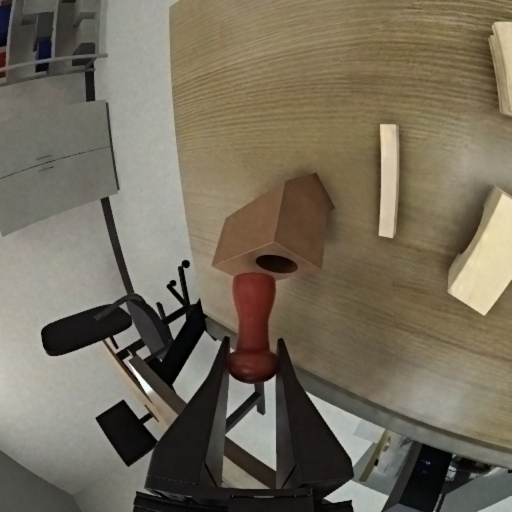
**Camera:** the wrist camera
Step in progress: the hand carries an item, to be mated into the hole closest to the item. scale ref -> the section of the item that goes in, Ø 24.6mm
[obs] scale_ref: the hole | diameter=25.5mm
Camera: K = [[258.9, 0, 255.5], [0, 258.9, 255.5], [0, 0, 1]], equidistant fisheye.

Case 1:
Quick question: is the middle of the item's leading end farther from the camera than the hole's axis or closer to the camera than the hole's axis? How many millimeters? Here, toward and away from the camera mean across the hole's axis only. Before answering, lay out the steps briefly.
Leading end at (254, 279), hole at (276, 264)
Gap along the axis ≈ 12.5 mm
Pushed straight in, it lands at (258, 259)
Its miss has a component of 1.8 px closer to the camera
Scale that way ≈ 0.68 px/mm
Offset = 1.8 / 0.68 = 2.6 mm
So: 2.6 mm closer
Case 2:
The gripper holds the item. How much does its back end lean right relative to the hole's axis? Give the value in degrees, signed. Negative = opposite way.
11
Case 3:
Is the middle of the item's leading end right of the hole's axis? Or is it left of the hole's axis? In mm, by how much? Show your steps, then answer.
Leading end at (254, 279), hole at (276, 264)
Gap along the axis ≈ 12.5 mm
Pushed straight in, it lands at (258, 259)
Its miss has a component of 18.9 px left
Scale that way ≈ 1.71 px/mm
Offset = 18.9 / 1.71 = 11.1 mm
So: 11.1 mm left
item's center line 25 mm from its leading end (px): (253, 323)
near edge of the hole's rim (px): (279, 255)
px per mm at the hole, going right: 1.7
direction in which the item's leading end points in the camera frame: [0.01, -0.92, 0.40]
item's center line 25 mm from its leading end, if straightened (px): (244, 322)
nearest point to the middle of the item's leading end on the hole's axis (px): (272, 284)
